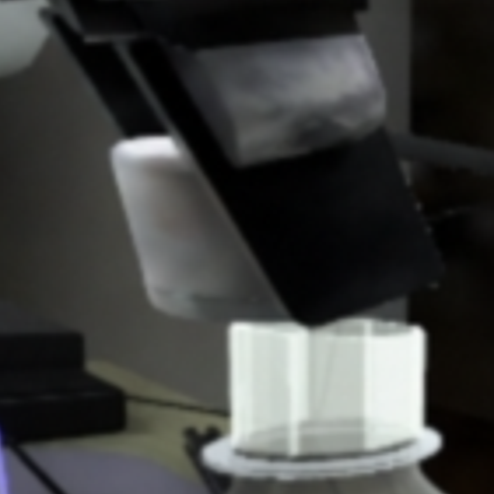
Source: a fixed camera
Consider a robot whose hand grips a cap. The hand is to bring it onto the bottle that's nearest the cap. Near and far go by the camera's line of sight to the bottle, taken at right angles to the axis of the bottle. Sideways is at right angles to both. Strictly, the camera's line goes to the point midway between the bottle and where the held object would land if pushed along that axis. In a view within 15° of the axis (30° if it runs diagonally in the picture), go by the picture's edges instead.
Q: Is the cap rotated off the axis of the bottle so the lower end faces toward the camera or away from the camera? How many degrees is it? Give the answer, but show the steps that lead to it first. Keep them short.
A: If it were straight, the cap would be seen about 84° from end-on
It's seen about 73° from end-on
Its back end leans 84 - 73 = 11° toward the camera, so its lower end points away from the camera
=> Away, 11°
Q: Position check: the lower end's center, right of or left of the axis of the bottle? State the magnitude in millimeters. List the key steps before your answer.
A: Lower end at [290, 293], bottle at [335, 326]
Gap along the axis ≈ 5.0 mm
Pushed straight on, it lands at [290, 323]
Its miss has a component of 44.7 px left
Scale that way ≈ 7.88 px/mm
Offset = 44.7 / 7.88 = 5.7 mm
=> Left, 5.7 mm
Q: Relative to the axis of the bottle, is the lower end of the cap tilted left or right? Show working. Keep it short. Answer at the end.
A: Lower end at [290, 293]
10 mm back along its center line: [279, 232]
If it were straight, that would be at [289, 231]
The difference has a component of 10.2 px left
At about 8.45 px/mm, that's 10.2 / 8.45 = 1.2 mm
Its back end leans asin(1.2 / 10) = 7° that way, so its lower end points right
=> Right
